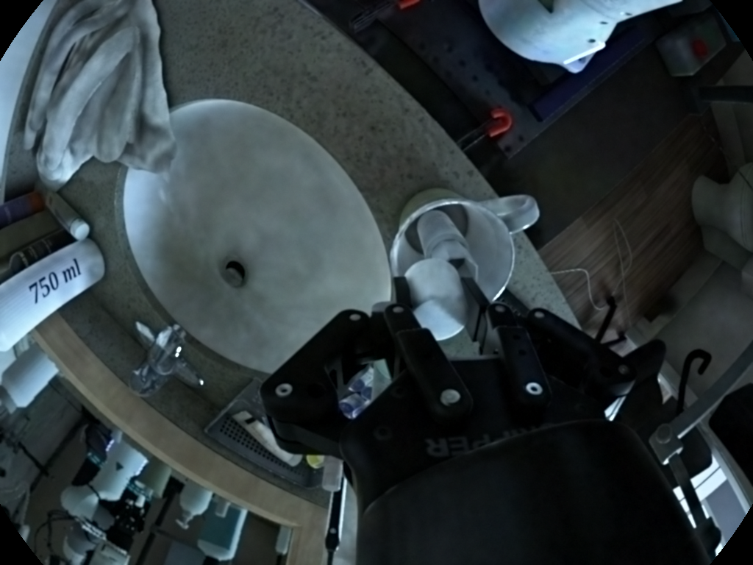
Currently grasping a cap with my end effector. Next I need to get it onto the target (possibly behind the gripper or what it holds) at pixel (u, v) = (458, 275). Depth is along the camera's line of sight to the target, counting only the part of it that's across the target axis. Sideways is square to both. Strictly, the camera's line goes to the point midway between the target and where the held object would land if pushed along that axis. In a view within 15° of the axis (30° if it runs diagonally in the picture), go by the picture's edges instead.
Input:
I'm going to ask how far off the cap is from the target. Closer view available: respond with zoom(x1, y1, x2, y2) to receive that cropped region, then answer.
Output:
zoom(340, 190, 510, 360)
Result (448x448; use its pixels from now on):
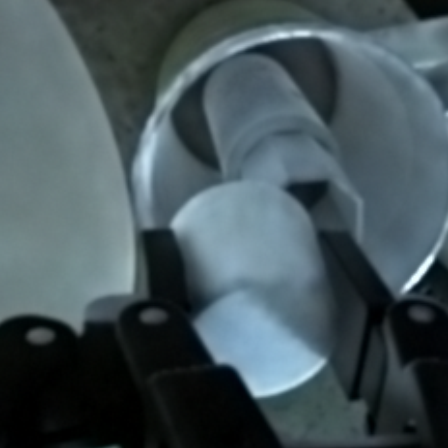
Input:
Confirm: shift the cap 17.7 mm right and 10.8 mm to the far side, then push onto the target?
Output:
No. Tilt the cap's back end 3° right and 9° to the near side, pivoting on its leading end. Then make that move, and guide it straight on.
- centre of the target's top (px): [311, 225]
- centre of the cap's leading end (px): [238, 241]
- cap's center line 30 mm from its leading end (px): [257, 328]
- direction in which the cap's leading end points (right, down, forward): [0.02, -0.58, 0.81]
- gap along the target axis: 14.6 mm
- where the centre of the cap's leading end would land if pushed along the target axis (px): [231, 215]
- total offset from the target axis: 20.7 mm
